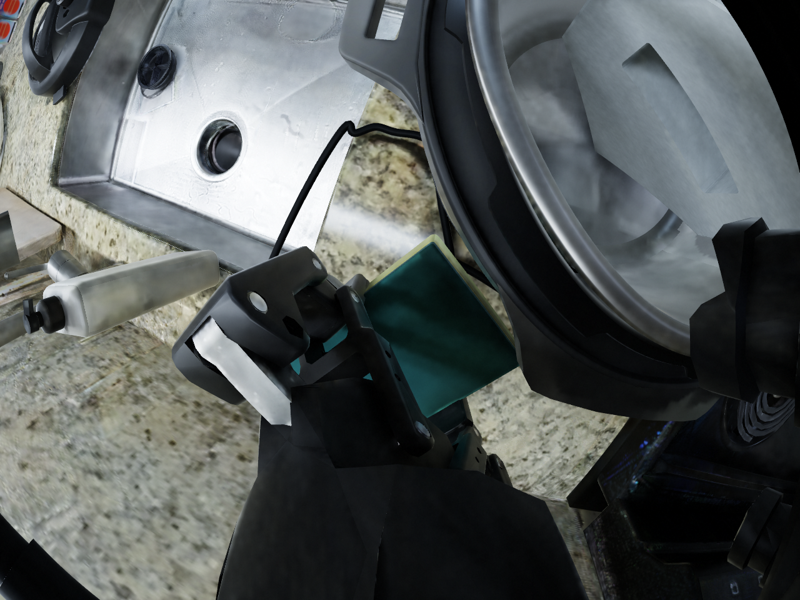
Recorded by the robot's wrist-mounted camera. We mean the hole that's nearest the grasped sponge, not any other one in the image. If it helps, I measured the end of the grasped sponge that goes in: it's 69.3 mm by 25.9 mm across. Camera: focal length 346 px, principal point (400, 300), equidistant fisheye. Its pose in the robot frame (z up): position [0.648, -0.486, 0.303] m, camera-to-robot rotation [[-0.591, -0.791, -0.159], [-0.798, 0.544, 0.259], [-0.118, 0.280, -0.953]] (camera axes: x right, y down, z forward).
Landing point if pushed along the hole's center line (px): (662, 143)
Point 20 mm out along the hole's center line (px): (657, 147)
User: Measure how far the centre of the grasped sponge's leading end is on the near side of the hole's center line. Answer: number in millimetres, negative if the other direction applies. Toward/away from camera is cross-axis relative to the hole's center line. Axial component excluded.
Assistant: -24.3
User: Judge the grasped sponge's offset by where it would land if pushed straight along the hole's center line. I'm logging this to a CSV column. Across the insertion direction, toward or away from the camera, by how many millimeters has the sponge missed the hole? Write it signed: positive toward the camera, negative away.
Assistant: -24.3
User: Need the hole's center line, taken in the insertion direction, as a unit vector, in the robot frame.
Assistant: [0.09, -1.00, 0.00]
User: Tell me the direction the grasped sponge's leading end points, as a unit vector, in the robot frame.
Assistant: [0.05, -1.00, 0.08]
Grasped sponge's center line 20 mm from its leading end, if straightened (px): (446, 323)
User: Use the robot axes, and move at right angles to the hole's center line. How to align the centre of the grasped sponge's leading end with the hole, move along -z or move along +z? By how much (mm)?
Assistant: 23.3 mm +z
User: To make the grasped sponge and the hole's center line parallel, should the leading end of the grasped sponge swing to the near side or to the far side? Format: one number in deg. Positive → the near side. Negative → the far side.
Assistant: -3.9
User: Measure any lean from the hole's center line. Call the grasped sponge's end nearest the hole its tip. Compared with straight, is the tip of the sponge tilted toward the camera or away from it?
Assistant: The tip is tilted 3.9° toward the camera.
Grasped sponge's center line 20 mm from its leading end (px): (445, 320)
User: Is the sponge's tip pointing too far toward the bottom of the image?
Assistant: Yes
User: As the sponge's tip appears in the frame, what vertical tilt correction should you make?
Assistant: Tip tilted up
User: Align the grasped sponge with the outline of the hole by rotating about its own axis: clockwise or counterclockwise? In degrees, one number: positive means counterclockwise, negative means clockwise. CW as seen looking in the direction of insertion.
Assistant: 5.3
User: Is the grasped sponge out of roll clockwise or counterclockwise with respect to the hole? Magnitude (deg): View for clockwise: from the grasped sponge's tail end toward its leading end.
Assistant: 5.3° clockwise
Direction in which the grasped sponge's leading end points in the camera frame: [0.76, -0.56, -0.34]
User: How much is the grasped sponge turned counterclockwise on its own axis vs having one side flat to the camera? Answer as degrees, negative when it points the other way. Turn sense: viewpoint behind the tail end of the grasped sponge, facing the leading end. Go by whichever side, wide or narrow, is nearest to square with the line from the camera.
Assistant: -20.6
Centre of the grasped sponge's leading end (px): (481, 296)
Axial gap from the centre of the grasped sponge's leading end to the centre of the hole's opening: 118.1 mm
